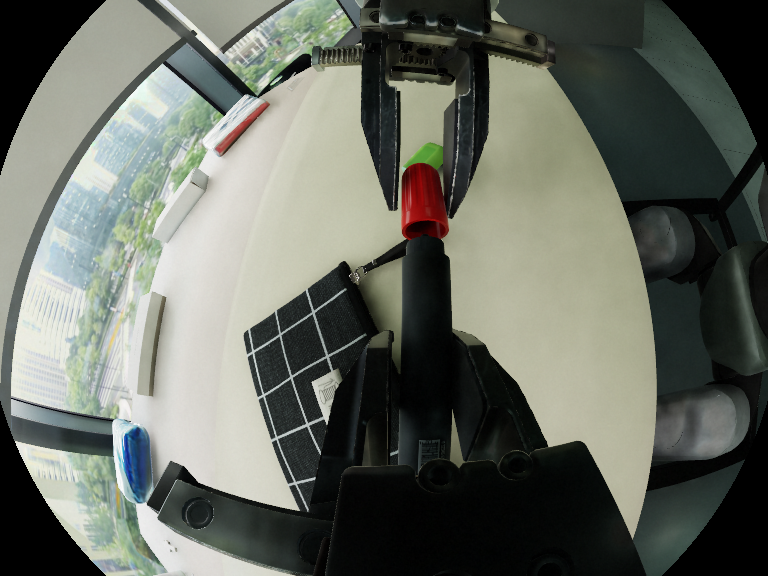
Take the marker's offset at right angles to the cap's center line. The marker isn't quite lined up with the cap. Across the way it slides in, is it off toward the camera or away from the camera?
away
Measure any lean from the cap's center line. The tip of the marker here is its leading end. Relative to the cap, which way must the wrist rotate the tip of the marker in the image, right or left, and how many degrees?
Left, 2 degrees
